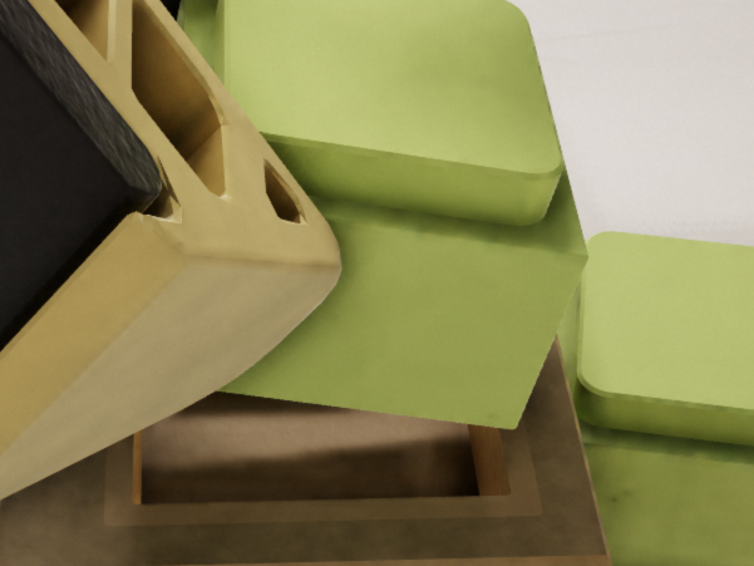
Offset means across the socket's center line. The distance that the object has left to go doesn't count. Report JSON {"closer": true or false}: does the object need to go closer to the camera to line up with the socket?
{"closer": true}
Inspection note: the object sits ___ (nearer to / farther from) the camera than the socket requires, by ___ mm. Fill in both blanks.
Farther from, 1.8 mm
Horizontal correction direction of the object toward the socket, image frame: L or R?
L
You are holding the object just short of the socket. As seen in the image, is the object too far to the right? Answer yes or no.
Yes
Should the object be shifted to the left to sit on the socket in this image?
Yes
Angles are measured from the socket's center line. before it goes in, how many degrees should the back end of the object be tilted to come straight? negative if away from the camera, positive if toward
+2°
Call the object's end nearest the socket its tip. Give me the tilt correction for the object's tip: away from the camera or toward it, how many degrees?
Away from the camera, 2°
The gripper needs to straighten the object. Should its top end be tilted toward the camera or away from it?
toward
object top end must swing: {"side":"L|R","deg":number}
{"side":"L","deg":11}
